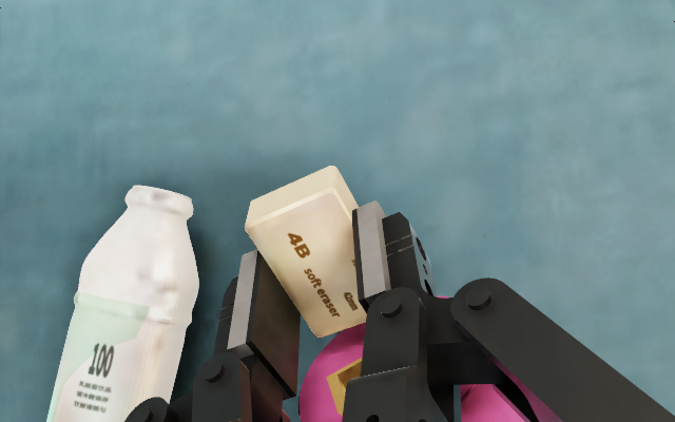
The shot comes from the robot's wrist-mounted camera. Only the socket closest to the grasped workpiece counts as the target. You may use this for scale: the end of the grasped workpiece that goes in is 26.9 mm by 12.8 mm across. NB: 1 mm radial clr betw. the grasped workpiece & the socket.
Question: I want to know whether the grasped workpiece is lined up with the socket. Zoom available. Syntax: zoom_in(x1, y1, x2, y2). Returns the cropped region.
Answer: zoom_in(250, 22, 650, 422)
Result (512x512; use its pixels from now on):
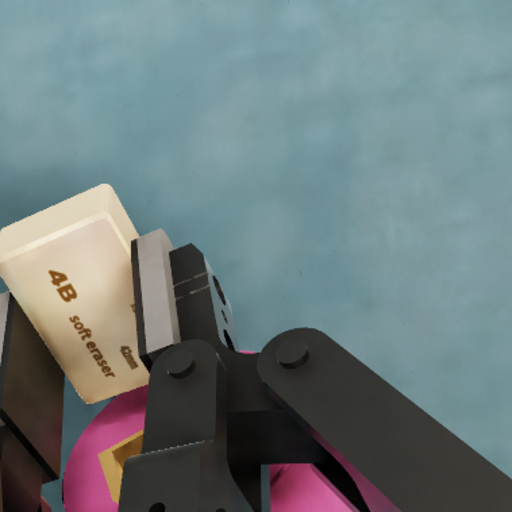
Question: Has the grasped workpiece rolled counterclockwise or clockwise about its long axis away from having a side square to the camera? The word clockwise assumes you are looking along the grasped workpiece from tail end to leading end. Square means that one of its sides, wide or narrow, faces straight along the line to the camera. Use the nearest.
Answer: clockwise
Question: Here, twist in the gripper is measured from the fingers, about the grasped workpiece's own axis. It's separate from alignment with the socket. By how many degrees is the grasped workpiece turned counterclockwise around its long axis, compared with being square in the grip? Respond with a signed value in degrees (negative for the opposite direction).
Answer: 0
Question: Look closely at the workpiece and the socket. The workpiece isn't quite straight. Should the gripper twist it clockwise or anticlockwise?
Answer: anticlockwise
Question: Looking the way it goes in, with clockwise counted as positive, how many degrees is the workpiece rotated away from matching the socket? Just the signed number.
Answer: +16
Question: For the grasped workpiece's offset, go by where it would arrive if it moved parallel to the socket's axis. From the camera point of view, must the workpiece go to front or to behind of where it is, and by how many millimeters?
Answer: To front, 20.0 mm
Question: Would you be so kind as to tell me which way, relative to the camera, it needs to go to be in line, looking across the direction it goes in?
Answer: Toward the camera
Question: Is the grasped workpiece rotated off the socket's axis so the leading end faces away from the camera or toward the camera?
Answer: away
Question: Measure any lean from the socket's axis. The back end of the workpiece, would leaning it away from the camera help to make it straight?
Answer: Yes
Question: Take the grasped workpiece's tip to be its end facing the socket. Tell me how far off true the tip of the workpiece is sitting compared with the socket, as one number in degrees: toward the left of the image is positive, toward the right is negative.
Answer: -2°
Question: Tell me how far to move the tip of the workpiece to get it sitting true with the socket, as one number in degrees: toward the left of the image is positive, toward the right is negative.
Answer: 2°
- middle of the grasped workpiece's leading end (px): (141, 371)
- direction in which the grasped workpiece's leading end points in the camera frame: [0.45, 0.76, 0.46]
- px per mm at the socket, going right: 4.8
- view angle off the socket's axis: 54 degrees
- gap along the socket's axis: 6.2 mm
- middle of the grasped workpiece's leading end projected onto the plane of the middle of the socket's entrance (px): (153, 392)
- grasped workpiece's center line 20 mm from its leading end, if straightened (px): (101, 302)
